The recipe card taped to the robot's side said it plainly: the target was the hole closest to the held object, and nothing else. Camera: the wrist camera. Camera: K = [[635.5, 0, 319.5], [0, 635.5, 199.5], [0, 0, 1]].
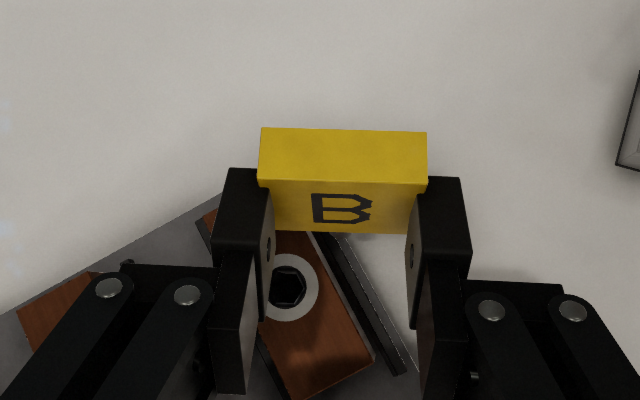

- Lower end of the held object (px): (341, 229)
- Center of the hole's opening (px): (285, 287)
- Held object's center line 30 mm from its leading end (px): (342, 167)
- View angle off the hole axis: 9°
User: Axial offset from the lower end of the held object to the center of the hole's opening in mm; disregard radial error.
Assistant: Unclear from nearly end-on: roughly 0 to 6 mm. A look from the side would help.
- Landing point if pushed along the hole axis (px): (342, 231)
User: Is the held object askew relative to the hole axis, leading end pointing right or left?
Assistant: Left
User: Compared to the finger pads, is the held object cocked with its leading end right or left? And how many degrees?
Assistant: Right, 1°
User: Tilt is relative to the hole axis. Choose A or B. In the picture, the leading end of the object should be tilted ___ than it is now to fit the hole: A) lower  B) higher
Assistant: B
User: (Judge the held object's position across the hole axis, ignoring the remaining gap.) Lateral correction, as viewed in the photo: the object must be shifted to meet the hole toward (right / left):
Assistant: Left
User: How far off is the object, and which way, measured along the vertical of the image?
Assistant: 11.7 mm toward the top
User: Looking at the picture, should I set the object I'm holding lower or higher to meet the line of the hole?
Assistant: lower
